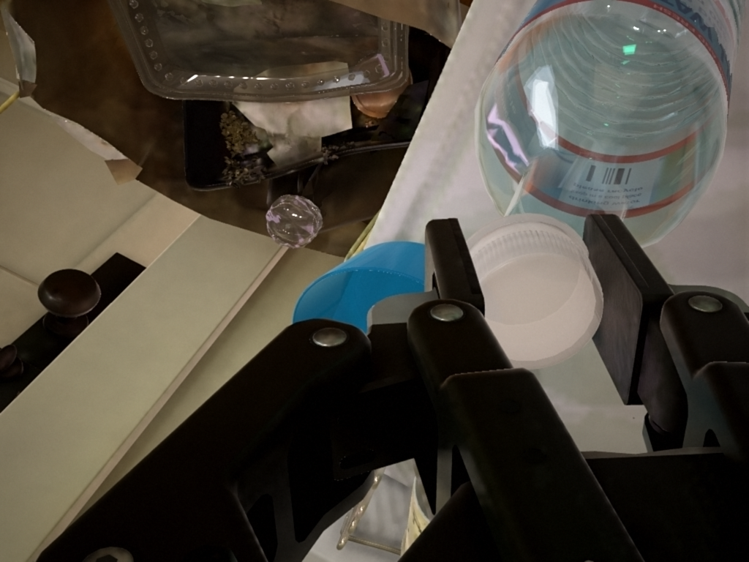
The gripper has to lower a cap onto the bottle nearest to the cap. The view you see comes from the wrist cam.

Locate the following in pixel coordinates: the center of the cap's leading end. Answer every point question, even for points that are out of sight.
(520, 275)
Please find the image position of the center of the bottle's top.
(557, 237)
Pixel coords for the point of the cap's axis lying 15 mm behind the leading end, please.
(534, 315)
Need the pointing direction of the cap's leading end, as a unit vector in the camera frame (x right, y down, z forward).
[-0.02, -0.51, 0.86]
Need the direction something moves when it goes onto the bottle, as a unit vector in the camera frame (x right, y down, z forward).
[0.36, -0.58, 0.73]
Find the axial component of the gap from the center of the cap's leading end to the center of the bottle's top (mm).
16 mm
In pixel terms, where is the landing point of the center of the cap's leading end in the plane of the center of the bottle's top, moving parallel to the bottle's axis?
(537, 234)
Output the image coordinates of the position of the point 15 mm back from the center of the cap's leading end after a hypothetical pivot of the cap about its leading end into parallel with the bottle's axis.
(502, 320)
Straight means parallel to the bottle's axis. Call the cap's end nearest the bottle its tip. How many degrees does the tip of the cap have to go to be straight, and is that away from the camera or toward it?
12°, toward the camera
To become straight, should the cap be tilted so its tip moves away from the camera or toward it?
It should be tilted so its tip moves toward the camera.
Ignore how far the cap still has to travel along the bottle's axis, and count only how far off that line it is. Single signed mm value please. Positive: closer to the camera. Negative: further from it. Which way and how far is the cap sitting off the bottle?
-1
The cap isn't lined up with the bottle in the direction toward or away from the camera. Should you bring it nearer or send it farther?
Nearer
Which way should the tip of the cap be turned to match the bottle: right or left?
Right
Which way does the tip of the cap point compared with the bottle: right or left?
Left
